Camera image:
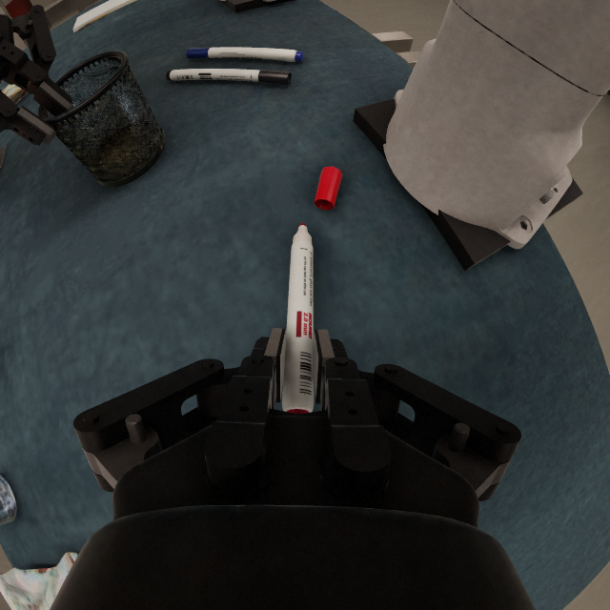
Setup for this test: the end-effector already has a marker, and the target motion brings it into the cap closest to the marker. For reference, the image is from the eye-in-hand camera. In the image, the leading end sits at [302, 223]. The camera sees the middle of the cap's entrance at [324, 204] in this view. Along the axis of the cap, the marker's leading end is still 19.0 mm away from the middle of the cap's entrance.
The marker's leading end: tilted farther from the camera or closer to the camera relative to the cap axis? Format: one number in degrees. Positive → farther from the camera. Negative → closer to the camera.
23
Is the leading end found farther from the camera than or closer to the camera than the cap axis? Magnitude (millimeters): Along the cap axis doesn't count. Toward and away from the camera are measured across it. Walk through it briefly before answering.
Leading end at [302, 223], cap at [324, 204]
Gap along the axis ≈ 19.0 mm
Pushed straight in, it lands at [308, 202]
Its miss has a component of 1.4 px farther from the camera
Scale that way ≈ 0.69 px/mm
Offset = 1.4 / 0.69 = 2.0 mm
Answer: 2.0 mm farther
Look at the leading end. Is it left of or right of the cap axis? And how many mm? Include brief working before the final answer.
Leading end at [302, 223], cap at [324, 204]
Gap along the axis ≈ 19.0 mm
Pushed straight in, it lands at [308, 202]
Its miss has a component of 15.5 px left
Scale that way ≈ 1.33 px/mm
Offset = 15.5 / 1.33 = 11.7 mm
Answer: 11.7 mm left
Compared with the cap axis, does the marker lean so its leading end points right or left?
left
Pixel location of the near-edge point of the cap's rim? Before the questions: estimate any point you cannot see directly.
[325, 200]
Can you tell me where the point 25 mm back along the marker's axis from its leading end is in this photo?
[302, 246]
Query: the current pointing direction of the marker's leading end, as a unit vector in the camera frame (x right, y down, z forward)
[0.01, -0.82, 0.58]
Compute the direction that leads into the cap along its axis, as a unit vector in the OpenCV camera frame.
[0.23, -0.95, 0.23]
